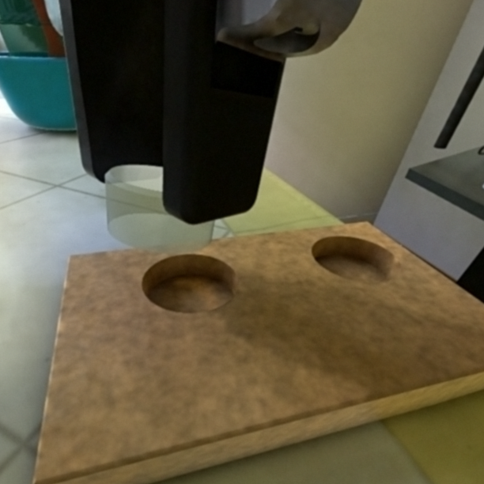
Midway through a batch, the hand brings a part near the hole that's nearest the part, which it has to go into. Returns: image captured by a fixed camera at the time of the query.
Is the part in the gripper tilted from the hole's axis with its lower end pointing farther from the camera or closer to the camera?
closer

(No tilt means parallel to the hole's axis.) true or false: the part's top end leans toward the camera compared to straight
false
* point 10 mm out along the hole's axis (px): [189, 249]
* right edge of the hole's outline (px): [237, 277]

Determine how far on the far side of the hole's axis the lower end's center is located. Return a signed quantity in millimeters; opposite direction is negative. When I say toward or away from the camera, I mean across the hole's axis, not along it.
4.6
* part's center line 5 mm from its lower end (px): [162, 211]
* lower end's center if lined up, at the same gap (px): [189, 238]

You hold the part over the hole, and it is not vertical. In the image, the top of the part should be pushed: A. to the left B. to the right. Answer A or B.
A
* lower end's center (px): [161, 230]
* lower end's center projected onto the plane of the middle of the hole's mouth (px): [165, 272]
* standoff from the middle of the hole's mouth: 13.2 mm
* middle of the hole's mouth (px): [190, 280]
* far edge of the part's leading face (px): [161, 214]
